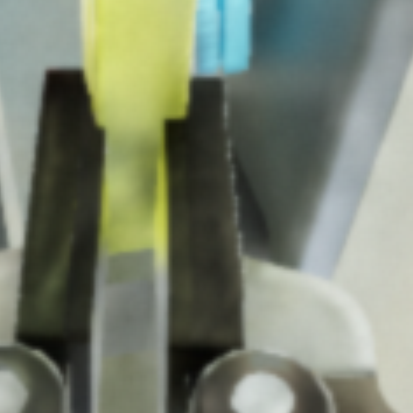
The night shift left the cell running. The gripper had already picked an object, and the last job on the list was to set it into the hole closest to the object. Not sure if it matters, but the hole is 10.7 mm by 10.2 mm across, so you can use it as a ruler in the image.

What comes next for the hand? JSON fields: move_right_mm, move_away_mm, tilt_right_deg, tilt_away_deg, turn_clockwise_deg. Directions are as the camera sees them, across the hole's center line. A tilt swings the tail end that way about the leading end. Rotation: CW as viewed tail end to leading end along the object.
{"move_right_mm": -0.2, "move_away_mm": -7.0, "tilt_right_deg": 0, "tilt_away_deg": 6, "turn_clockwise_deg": -1}
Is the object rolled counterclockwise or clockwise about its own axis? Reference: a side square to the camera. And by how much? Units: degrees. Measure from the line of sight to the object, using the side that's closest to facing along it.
counterclockwise, 12 deg
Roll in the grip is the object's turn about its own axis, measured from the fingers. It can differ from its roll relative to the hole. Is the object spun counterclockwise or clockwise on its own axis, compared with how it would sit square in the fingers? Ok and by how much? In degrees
counterclockwise, 12 deg
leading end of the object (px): [128, 222]
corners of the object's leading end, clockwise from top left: [85, 195], [158, 185], [173, 249], [98, 261]
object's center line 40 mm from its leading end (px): [136, 18]
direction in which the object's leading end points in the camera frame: [0.01, 0.54, 0.84]
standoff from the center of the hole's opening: 11.8 mm
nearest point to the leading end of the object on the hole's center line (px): [124, 267]
